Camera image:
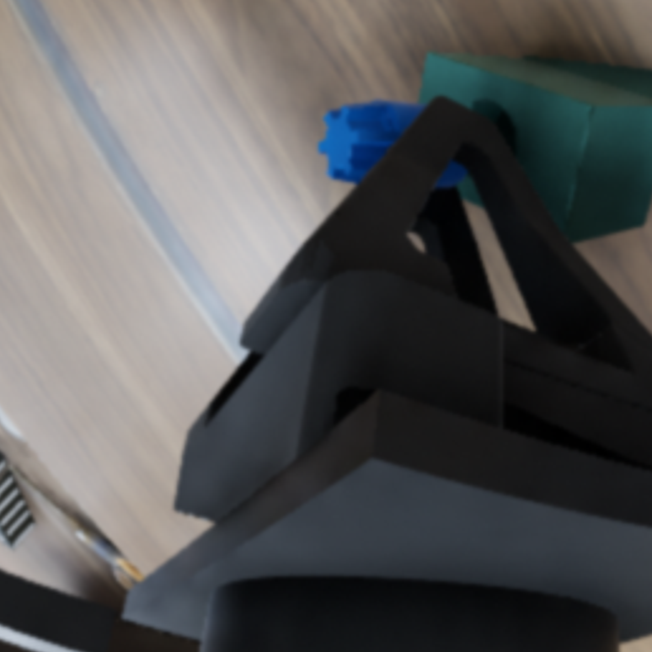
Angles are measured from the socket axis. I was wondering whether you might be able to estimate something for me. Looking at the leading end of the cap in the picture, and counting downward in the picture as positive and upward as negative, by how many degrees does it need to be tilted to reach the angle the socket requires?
-5°
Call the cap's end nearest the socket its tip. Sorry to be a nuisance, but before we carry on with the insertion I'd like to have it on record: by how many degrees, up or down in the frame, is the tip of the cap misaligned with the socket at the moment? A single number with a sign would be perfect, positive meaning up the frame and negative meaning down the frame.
-5°
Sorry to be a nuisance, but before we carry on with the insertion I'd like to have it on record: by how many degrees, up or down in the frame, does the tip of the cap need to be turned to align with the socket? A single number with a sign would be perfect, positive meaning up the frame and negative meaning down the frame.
+5°
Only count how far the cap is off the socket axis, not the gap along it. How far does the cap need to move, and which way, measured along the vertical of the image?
1.0 mm toward the top
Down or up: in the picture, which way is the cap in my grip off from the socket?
down
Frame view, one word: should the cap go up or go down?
up
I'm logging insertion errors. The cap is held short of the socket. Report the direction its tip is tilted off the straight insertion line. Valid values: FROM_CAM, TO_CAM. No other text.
TO_CAM
